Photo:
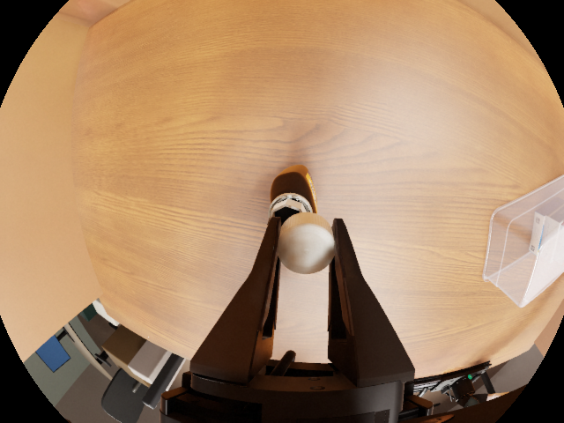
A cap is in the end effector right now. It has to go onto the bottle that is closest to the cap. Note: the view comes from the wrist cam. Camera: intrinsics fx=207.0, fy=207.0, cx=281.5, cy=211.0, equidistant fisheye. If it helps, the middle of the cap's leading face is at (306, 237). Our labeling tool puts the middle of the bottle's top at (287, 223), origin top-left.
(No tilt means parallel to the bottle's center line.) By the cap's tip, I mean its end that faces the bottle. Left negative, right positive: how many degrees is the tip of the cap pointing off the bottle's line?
-3°

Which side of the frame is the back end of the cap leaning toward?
Right

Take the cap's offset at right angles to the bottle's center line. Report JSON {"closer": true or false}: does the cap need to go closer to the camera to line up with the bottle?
{"closer": true}
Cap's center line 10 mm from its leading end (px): (306, 245)
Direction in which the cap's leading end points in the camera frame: [0.10, -0.32, 0.94]
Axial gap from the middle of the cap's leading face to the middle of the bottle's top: 9.7 mm
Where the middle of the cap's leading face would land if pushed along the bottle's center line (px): (306, 230)
